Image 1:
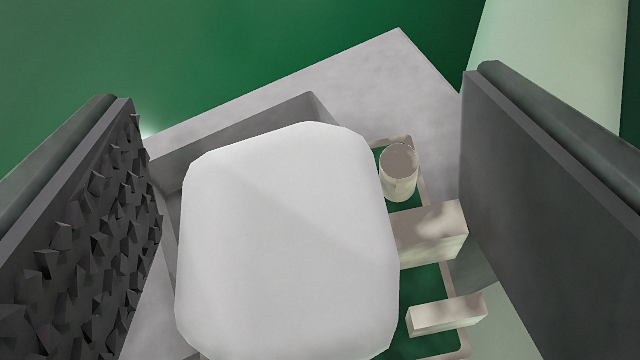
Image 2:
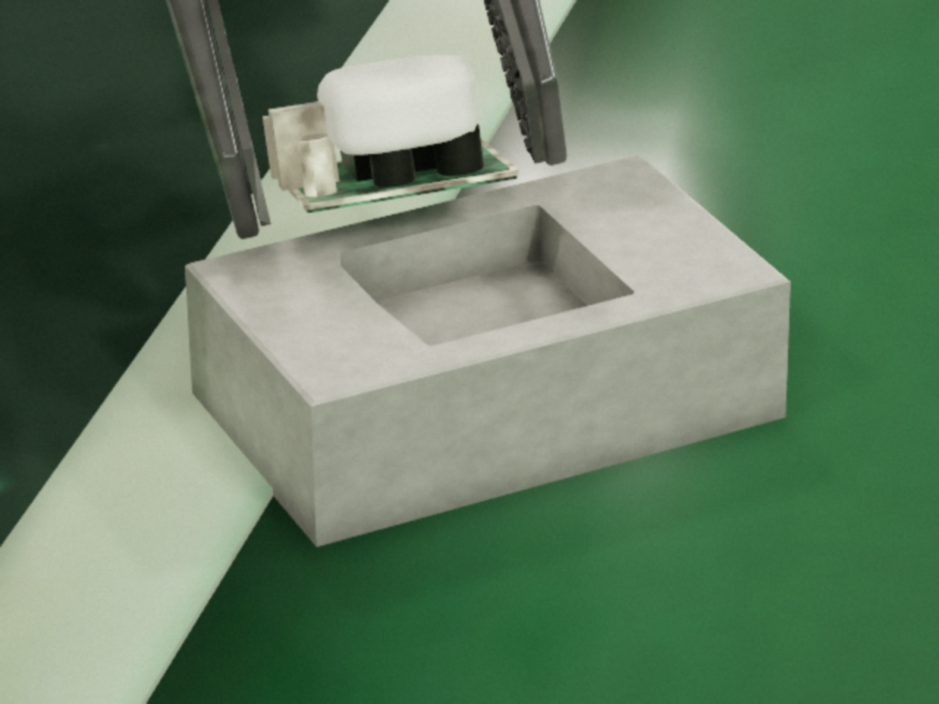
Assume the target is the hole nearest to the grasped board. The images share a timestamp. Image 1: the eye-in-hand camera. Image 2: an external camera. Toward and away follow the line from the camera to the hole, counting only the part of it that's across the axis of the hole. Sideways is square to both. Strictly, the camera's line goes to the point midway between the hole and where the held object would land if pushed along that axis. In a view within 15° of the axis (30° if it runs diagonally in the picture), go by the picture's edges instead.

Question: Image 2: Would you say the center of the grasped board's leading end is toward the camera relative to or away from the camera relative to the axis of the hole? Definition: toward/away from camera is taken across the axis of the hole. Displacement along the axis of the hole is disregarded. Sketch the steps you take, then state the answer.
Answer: Image 2: lower end at [392, 179], hole at [481, 274]
Image 1: lower end at [320, 263], hole at [256, 185]
Let g be the gap along the axis, d the offset away from image 2's camera, and s the offset to the right in image 2
s ≈ -16.6 mm
In image 2 it looks 18.2 mm out along the axis: 0.87 g + 0.48 d + 0.01 s = 18.2
In image 1 it looks -16.4 mm out along the axis: 0.66 g - 0.67 d + 0.35 s = -16.4
Solving: g = 8.0 mm, d = 23.7 mm
Answer: away

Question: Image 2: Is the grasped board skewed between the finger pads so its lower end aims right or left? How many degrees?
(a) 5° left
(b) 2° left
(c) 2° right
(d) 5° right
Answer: a

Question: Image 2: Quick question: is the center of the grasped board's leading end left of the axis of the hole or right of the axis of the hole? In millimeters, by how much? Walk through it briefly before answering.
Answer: Lower end at [392, 179], hole at [481, 274]
Gap along the axis ≈ 7.9 mm
Pushed straight in, it lands at [393, 215]
Its miss has a component of 87.5 px left
Scale that way ≈ 5.28 px/mm
Offset = 87.5 / 5.28 = 16.6 mm
Answer: left, 16.6 mm

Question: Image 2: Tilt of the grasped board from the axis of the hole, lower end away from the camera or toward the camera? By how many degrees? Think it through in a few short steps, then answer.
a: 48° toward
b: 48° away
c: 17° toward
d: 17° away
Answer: If it were straight, the grasped board would be seen about 62° from end-on
It's seen about 79° from end-on
Its top leans 79 - 62 = 17° away from the camera, so its lower end points toward the camera
Answer: c

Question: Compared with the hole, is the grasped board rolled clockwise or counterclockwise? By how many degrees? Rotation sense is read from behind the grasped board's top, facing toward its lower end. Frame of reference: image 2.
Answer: clockwise, 14°

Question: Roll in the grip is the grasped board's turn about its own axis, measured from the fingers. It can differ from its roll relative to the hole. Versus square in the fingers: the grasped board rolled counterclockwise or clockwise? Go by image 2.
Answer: counterclockwise

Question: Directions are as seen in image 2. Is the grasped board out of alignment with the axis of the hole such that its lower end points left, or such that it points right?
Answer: right
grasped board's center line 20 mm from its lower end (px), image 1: [306, 230]
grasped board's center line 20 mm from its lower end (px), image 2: [378, 77]
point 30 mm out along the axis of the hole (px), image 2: [480, 130]
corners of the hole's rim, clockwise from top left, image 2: [330, 255], [538, 204], [636, 293], [421, 348]
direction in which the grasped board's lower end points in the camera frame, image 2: [0.13, 0.96, 0.24]
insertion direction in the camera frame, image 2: [0.01, 0.86, 0.50]
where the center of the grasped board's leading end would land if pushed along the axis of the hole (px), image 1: [330, 285]

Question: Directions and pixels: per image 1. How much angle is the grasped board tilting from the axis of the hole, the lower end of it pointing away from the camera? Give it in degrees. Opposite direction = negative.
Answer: 17
